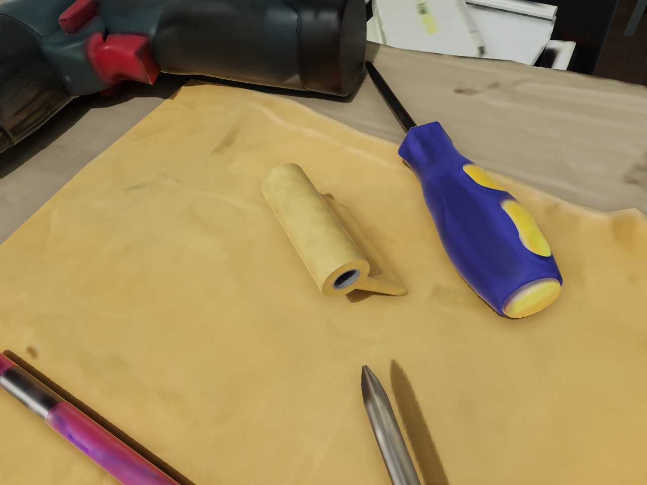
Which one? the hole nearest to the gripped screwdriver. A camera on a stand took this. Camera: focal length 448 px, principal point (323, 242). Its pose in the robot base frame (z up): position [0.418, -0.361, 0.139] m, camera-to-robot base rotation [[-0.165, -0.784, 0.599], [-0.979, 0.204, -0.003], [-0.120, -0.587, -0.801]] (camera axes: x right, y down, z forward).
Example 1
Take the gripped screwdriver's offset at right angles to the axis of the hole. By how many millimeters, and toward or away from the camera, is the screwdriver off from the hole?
6.1 mm toward the camera.
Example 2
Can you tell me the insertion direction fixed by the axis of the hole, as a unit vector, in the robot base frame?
[0.96, 0.30, 0.00]
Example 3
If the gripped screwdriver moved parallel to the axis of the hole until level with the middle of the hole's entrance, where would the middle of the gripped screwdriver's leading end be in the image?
(316, 284)
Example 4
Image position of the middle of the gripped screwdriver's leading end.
(364, 365)
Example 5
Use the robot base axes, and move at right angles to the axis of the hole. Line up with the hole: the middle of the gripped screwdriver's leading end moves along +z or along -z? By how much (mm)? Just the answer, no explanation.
-z, 4.6 mm
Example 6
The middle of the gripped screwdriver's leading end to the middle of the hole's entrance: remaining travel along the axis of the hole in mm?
25.9 mm
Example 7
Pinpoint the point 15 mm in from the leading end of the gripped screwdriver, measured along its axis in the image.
(386, 430)
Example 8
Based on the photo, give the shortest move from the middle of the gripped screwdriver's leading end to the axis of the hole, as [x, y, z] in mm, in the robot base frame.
[2.6, -8.4, -4.6]
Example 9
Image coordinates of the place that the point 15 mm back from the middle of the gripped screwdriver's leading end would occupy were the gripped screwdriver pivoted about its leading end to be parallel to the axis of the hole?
(398, 423)
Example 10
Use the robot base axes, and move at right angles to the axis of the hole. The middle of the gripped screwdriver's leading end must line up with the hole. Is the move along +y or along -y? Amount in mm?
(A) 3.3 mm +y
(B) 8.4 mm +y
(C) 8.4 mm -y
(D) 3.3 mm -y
C
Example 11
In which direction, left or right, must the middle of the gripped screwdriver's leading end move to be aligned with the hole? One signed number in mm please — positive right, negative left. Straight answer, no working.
7.8
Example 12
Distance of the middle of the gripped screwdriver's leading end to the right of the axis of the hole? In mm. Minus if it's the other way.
-7.8
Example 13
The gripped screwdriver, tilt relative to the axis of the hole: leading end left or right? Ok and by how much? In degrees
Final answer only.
right, 12°
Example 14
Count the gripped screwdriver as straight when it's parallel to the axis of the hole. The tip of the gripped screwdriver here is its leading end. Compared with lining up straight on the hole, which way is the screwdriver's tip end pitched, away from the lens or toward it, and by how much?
Toward the lens, 6°
